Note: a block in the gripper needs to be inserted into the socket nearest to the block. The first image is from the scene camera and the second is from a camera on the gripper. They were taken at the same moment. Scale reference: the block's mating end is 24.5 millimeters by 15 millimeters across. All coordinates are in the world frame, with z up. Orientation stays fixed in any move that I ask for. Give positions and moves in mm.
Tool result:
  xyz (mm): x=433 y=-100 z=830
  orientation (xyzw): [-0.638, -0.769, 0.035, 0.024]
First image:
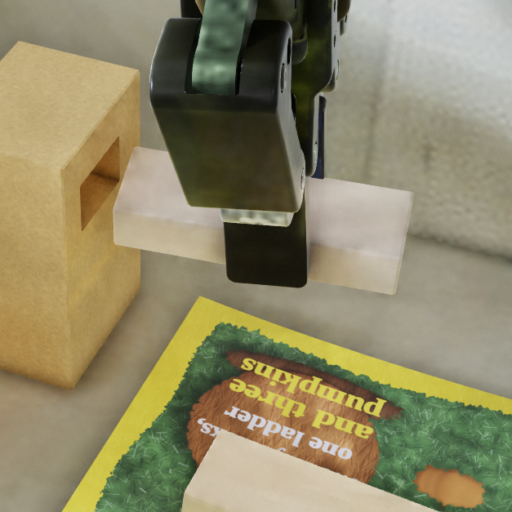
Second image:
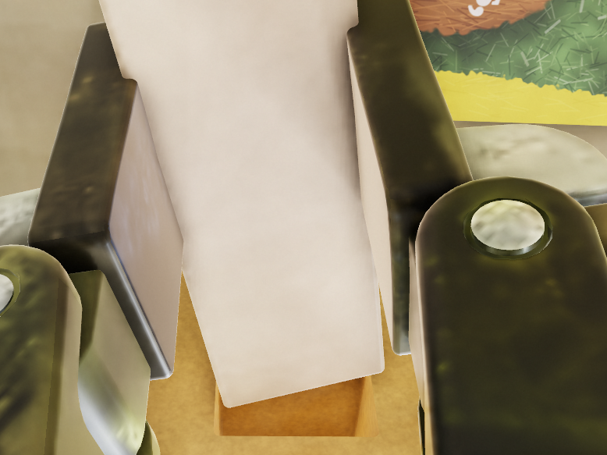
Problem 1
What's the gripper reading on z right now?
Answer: 830

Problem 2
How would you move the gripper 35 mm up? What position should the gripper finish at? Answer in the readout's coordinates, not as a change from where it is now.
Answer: x=433 y=-100 z=865
